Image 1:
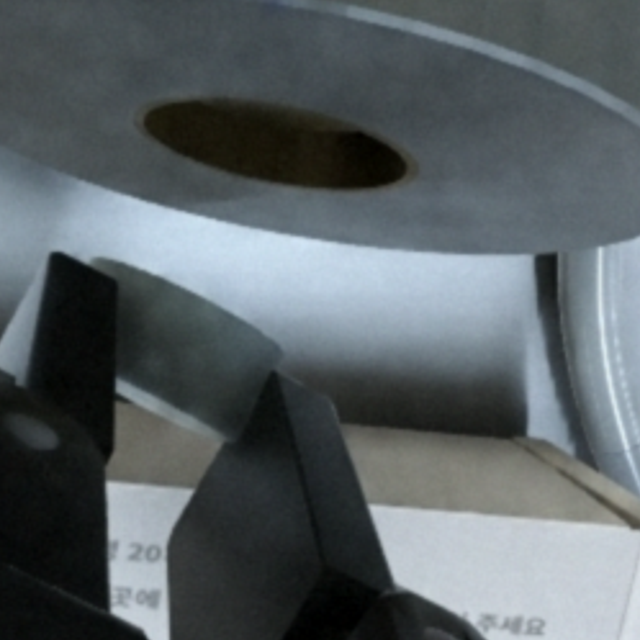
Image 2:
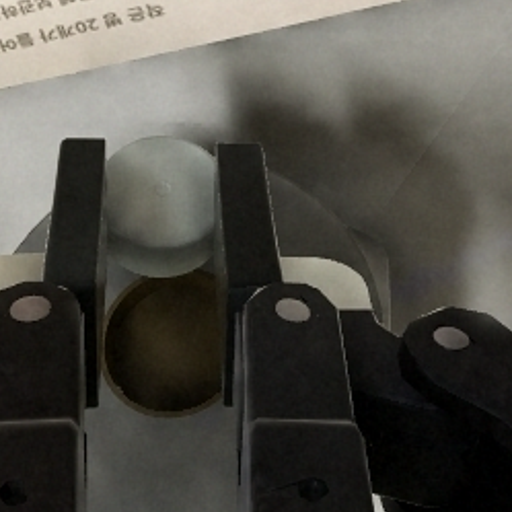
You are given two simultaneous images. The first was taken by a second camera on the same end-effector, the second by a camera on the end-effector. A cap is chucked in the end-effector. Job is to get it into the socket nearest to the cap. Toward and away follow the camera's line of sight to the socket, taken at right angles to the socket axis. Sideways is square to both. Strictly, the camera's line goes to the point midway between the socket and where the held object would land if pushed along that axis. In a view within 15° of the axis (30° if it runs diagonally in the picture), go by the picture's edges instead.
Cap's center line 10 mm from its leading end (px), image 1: (143, 398)
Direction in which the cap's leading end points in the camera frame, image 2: [-0.07, 0.58, 0.81]
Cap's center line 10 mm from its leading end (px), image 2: (162, 189)

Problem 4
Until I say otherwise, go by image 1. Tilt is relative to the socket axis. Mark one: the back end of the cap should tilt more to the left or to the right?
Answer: right

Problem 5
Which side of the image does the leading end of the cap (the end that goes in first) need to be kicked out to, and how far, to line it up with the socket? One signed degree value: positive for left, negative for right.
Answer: 14°
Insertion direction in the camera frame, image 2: [0.17, 0.51, 0.84]
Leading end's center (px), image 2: (161, 218)

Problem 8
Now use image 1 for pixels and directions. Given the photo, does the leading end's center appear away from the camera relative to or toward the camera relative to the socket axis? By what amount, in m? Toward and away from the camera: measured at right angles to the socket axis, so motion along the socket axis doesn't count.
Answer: 0.0156 m away

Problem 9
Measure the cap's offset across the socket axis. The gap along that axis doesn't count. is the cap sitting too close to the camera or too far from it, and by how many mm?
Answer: too far from the camera, 15.6 mm
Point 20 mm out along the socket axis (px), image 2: (146, 299)
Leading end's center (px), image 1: (186, 307)
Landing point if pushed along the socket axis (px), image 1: (212, 177)
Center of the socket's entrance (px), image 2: (173, 339)
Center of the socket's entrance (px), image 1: (272, 147)
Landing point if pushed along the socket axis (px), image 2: (178, 250)
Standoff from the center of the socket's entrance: 0.0138 m
